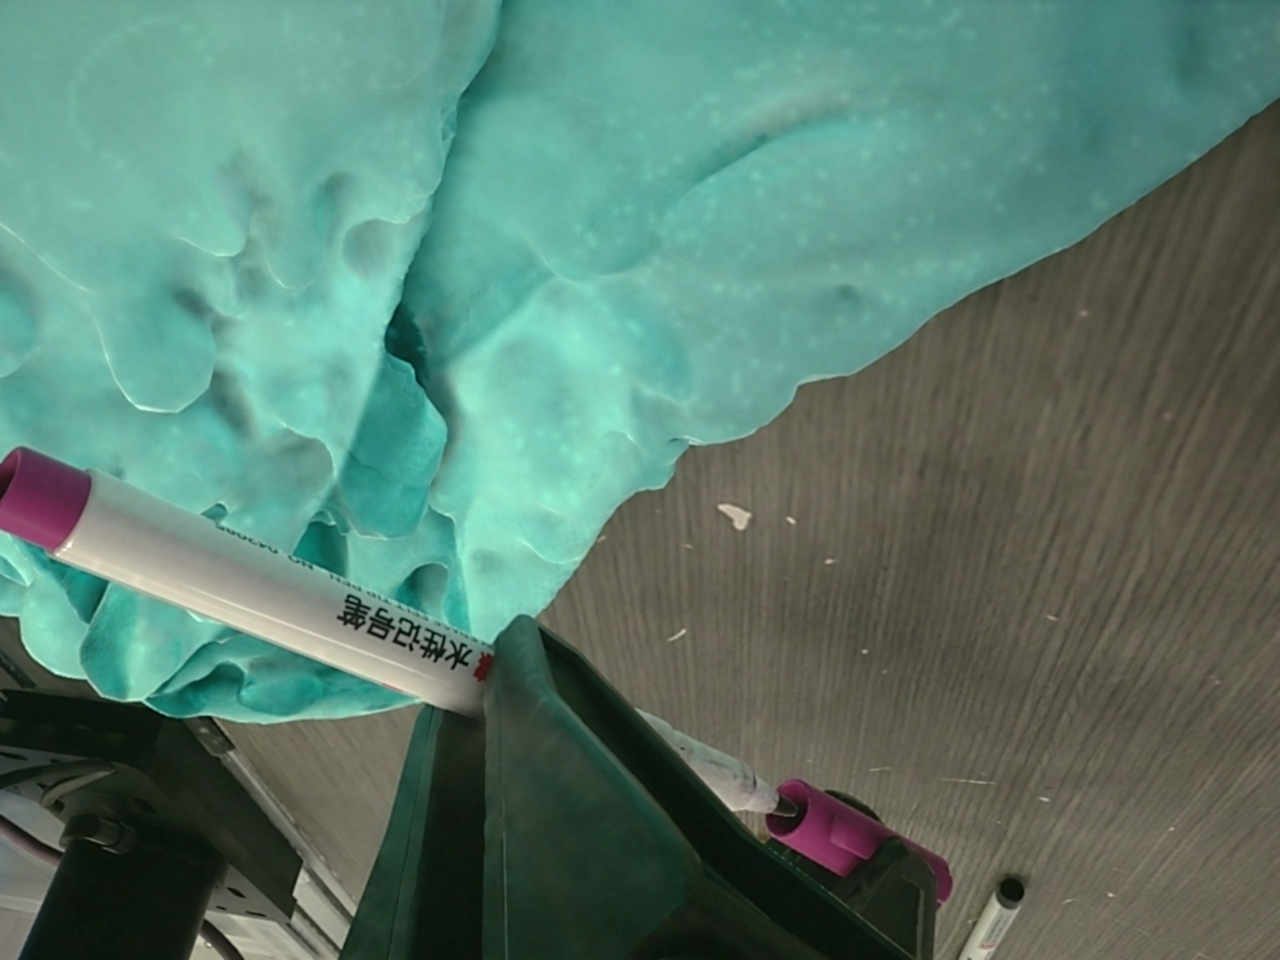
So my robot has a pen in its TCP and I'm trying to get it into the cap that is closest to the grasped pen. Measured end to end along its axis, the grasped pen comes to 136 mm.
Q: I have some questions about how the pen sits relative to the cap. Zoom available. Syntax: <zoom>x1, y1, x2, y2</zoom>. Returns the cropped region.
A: <zoom>640, 640, 890, 890</zoom>
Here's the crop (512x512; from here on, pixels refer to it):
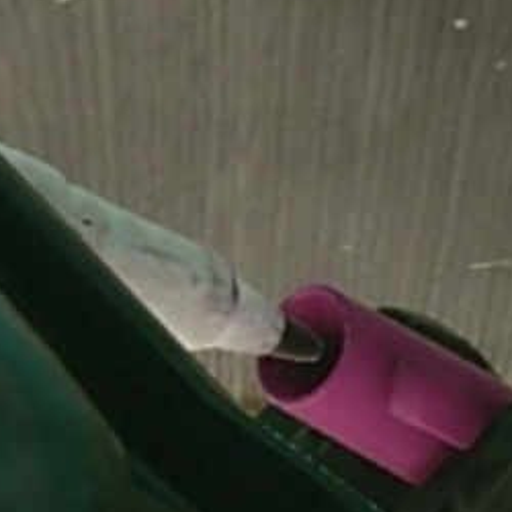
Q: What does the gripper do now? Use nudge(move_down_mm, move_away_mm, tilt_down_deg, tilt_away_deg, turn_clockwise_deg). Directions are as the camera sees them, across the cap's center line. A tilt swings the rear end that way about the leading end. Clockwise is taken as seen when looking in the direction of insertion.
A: nudge(0.2, 3.5, -5, 8, 0)
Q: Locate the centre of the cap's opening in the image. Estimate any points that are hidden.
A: [302, 344]
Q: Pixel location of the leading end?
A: [317, 350]
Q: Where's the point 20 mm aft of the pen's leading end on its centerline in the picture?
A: [164, 287]
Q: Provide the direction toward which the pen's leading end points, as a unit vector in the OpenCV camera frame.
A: [0.67, 0.41, 0.62]
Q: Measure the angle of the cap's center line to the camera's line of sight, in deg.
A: 47°
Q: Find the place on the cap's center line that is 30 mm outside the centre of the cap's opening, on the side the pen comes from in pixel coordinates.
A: [50, 201]
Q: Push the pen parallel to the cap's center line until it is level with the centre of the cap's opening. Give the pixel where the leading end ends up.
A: [328, 356]
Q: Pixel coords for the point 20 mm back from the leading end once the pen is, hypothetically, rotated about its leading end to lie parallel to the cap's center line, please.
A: [151, 256]
